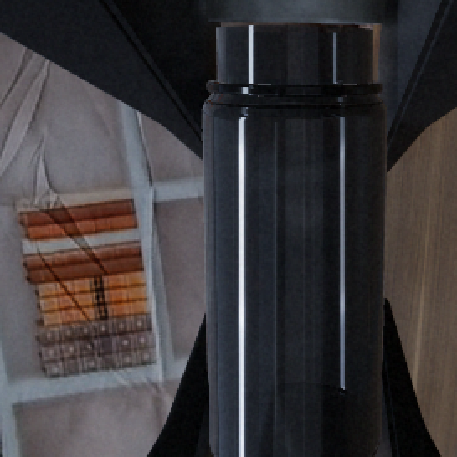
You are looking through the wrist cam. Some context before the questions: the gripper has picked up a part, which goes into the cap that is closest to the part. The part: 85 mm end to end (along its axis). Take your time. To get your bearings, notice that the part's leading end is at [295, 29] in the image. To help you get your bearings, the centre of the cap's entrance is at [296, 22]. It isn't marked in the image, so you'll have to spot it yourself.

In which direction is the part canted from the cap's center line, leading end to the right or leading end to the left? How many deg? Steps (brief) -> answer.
Leading end at [295, 29]
50 mm back along its center line: [295, 277]
If it were straight, that would be at [295, 272]
The difference has a component of 0.0 px to the right
At about 4.84 px/mm, that's 0.0 / 4.84 = 0.0 mm
Its rear end leans asin(0.0 / 50) = 0° that way
Answer: 0°

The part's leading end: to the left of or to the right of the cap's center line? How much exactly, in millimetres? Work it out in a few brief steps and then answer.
Leading end at [295, 29], cap at [296, 22]
Gap along the axis ≈ 1.3 mm
Pushed straight in, it lands at [295, 22]
Its miss has a component of 0.4 px to the left
Scale that way ≈ 5.07 px/mm
Offset = 0.4 / 5.07 = 0.1 mm
Answer: 0.1 mm left

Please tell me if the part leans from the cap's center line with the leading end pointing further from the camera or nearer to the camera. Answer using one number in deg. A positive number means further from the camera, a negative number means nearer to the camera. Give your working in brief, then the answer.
Leading end at [295, 29]
50 mm back along its center line: [295, 277]
If it were straight, that would be at [295, 272]
The difference has a component of 4.9 px nearer to the camera
At about 1.93 px/mm, that's 4.9 / 1.93 = 2.5 mm
Its rear end leans asin(2.5 / 50) = 3° that way, so its leading end points further from the camera
Answer: 3
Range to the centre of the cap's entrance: 12.6 cm
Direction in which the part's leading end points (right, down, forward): [0.01, -0.99, -0.13]
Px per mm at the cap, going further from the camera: 0.0
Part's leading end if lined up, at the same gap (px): [296, 29]
